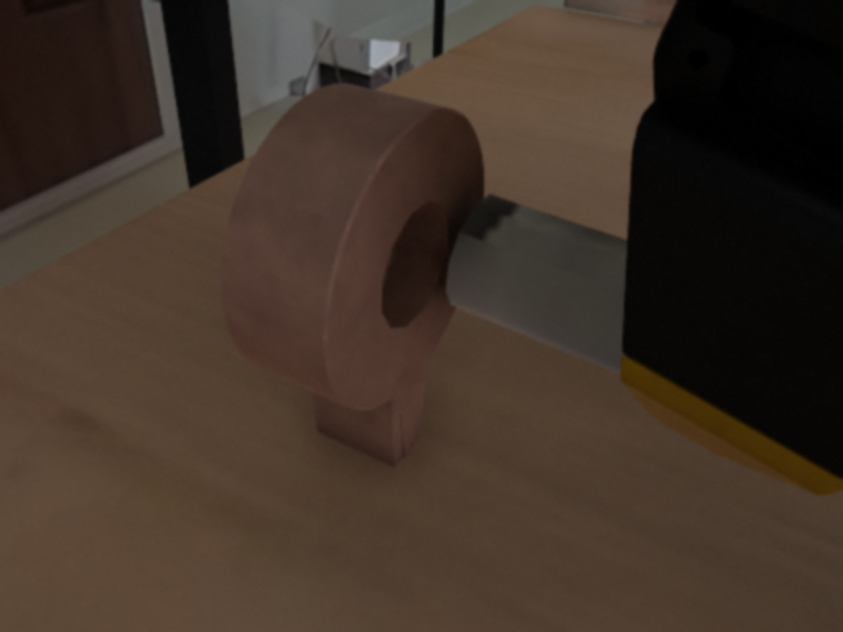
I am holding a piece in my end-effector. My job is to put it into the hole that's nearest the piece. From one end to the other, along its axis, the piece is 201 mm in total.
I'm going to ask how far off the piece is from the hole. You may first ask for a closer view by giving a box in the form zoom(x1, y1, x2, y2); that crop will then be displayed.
zoom(340, 100, 730, 490)
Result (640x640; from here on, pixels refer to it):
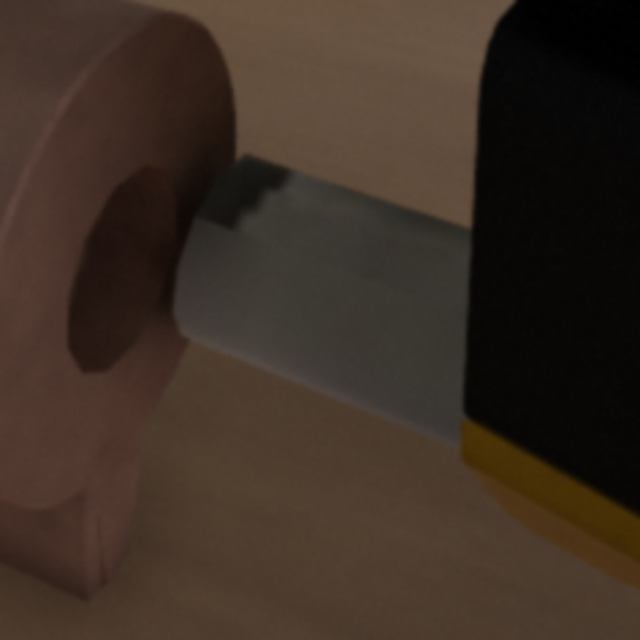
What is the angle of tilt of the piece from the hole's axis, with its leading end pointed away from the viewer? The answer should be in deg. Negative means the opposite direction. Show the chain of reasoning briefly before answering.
If it were straight, the piece would be seen about 70° from end-on
It's seen about 69° from end-on
Its tail end leans 70 - 69 = 1° toward the viewer, so its leading end points away from the viewer
Final answer: 1
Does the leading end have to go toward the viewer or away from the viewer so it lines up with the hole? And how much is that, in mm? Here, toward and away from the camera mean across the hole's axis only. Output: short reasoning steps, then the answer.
Leading end at [220, 246], hole at [125, 271]
Gap along the axis ≈ 4.1 mm
Pushed straight in, it lands at [194, 237]
Its miss has a component of 54.8 px away from the viewer
Scale that way ≈ 2.88 px/mm
Offset = 54.8 / 2.88 = 19.0 mm
Final answer: Toward, 19.0 mm
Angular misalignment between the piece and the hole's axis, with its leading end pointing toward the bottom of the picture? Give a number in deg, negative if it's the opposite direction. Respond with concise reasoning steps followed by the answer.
Leading end at [220, 246]
30 mm back along its center line: [424, 323]
If it were straight, that would be at [429, 313]
The difference has a component of 11.4 px toward the bottom of the picture
At about 7.8 px/mm, that's 11.4 / 7.8 = 1.5 mm
Its tail end leans asin(1.5 / 30) = 3° that way, so its leading end points toward the top of the picture
Final answer: -3
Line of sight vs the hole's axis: 66 degrees
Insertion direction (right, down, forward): [-0.87, -0.32, 0.38]
